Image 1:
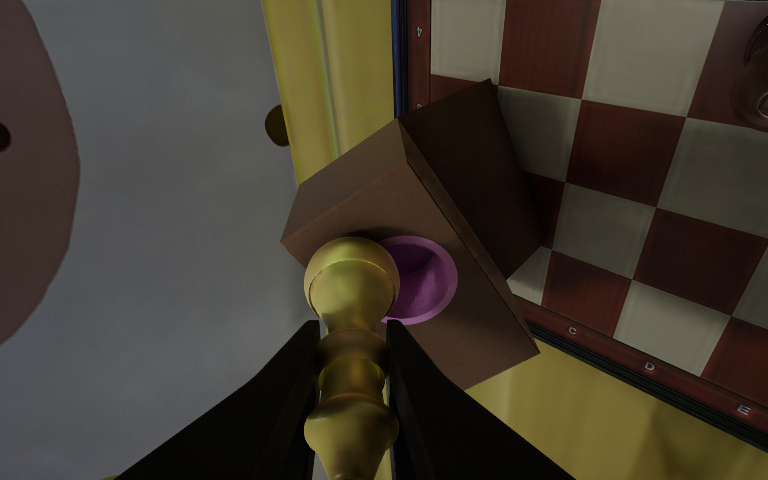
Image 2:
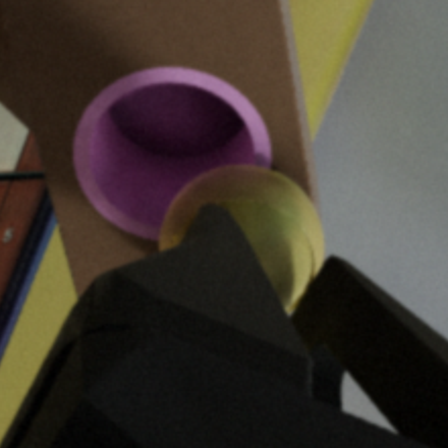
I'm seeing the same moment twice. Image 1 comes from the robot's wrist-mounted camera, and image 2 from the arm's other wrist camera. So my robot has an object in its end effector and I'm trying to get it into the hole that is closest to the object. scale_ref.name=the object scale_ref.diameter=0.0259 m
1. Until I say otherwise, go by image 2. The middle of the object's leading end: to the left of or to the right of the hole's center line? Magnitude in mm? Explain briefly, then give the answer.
Leading end at (241, 231), hole at (171, 157)
Gap along the axis ≈ 3.4 mm
Pushed straight in, it lands at (241, 220)
Its miss has a component of 73.5 px to the right
Scale that way ≈ 6.21 px/mm
Offset = 73.5 / 6.21 = 11.8 mm
So: right, 11.8 mm
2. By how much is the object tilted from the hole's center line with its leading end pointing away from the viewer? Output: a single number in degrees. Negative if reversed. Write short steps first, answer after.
If it were straight, the object would be seen about 32° from end-on
It's seen about 30° from end-on
Its tail end leans 32 - 30 = 2° toward the viewer, so its leading end points away from the viewer
So: +2
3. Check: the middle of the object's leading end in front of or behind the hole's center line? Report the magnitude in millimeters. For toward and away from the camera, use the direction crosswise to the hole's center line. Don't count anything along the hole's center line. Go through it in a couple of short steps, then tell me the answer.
Image 2: leading end at (241, 231), hole at (171, 157)
Image 1: leading end at (352, 273), hole at (404, 282)
Let g be the gap along the axis, d the offset away from image 2's camera, and s the offset to the right in image 2
s ≈ 11.8 mm
In image 2 it looks 10.5 mm out along the axis: 0.48 g + 0.88 d - 0.05 s = 10.5
In image 1 it looks -4.3 mm out along the axis: 0.57 g - 0.8 d + 0.2 s = -4.3
Solving: g = 3.4 mm, d = 10.7 mm
So: behind, 10.7 mm
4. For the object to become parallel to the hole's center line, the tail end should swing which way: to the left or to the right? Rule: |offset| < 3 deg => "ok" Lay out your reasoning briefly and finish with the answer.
Leading end at (241, 231)
10 mm back along its center line: (240, 263)
If it were straight, that would be at (241, 265)
The difference has a component of 1.1 px to the left
At about 6.52 px/mm, that's 1.1 / 6.52 = 0.2 mm
Its tail end leans asin(0.2 / 10) = 1° that way, so its leading end points to the right
So: ok
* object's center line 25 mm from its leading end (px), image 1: (352, 333)
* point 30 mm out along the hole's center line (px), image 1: (413, 354)
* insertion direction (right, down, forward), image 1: [-0.03, -0.48, 0.88]
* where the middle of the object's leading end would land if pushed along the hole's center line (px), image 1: (352, 267)
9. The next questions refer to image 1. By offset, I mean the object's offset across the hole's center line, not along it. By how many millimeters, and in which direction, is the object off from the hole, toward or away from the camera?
6.2 mm toward the camera
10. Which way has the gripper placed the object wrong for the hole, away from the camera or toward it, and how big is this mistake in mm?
Toward the camera, 6.2 mm.
